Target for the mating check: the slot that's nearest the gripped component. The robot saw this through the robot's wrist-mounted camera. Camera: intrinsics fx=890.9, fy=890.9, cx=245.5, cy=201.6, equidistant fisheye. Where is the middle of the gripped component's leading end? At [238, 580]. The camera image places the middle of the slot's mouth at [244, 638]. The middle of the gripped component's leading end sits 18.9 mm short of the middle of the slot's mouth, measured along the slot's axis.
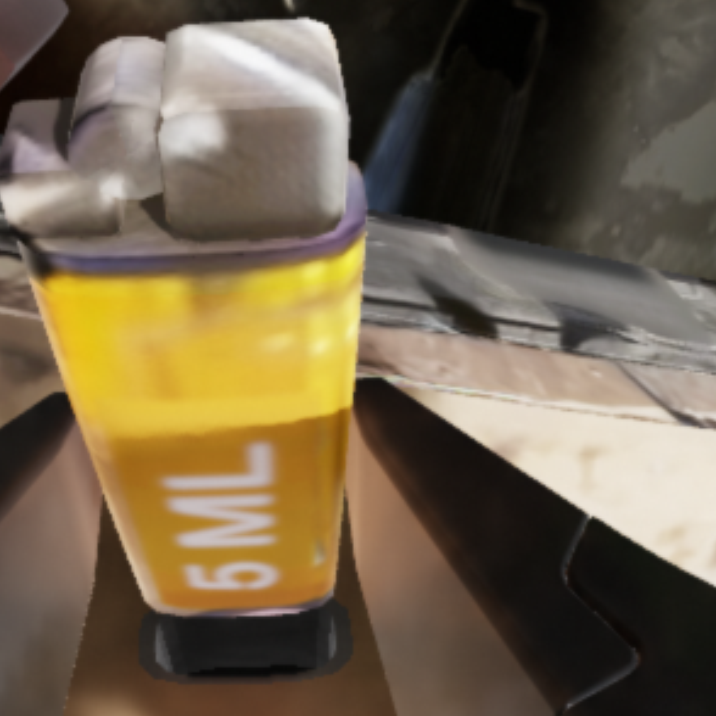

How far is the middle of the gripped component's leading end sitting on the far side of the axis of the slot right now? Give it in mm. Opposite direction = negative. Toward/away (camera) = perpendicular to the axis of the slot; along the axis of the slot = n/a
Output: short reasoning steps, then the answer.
Leading end at [238, 580], slot at [244, 638]
Gap along the axis ≈ 18.9 mm
Pushed straight in, it lands at [246, 639]
Its miss has a component of 0.4 px towards the camera
Scale that way ≈ 5.63 px/mm
Offset = 0.4 / 5.63 = 0.1 mm
=> -0.1

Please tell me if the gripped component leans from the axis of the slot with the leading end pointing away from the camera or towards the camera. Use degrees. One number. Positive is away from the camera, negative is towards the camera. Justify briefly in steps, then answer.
If it were straight, the gripped component would be seen about 30° from end-on
It's seen about 23° from end-on
Its rear end leans 30 - 23 = 7° towards the camera, so its leading end points away from the camera
=> 7
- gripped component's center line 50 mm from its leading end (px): [210, 368]
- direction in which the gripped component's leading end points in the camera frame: [0.04, 0.73, 0.68]
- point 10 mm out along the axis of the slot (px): [241, 609]
